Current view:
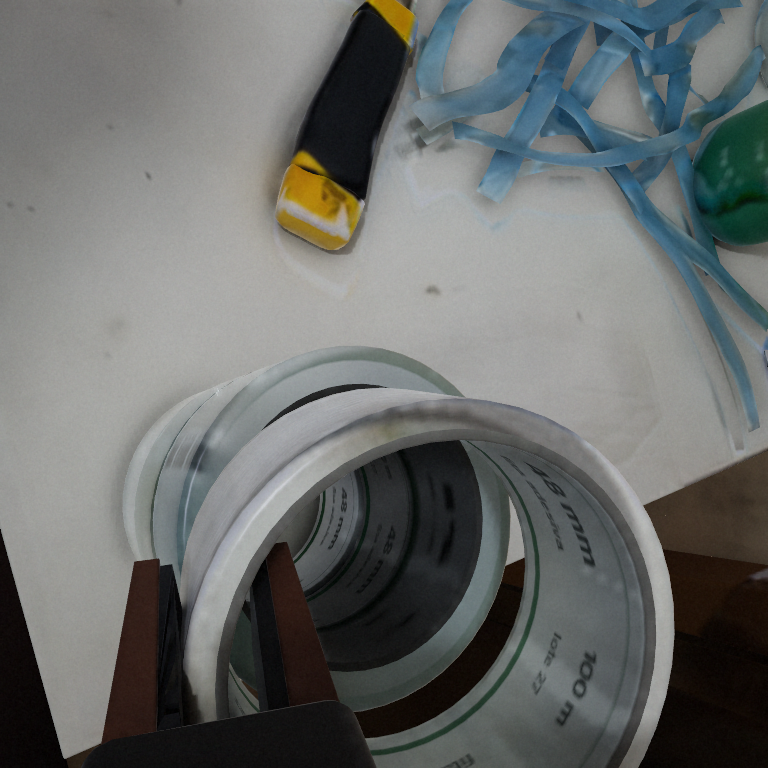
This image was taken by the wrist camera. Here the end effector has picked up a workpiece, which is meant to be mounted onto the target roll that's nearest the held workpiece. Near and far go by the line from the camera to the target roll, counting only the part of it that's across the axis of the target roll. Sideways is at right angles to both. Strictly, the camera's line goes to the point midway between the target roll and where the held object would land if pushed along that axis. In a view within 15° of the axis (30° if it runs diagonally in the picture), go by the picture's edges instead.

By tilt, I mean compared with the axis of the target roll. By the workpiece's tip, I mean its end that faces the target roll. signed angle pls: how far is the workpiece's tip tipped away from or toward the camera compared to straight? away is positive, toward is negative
+6.7°

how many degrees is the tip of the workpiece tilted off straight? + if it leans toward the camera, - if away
-6.7°

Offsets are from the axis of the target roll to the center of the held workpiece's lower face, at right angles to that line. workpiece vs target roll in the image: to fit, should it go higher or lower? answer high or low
high

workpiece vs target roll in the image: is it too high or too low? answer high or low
low

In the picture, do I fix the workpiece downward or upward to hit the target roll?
Fix it upward in the picture.

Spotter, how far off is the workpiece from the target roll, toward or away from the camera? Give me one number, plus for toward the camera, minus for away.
+9.0 mm

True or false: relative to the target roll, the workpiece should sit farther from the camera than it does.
True

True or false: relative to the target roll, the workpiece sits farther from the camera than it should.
False

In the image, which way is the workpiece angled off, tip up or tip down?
Tip up
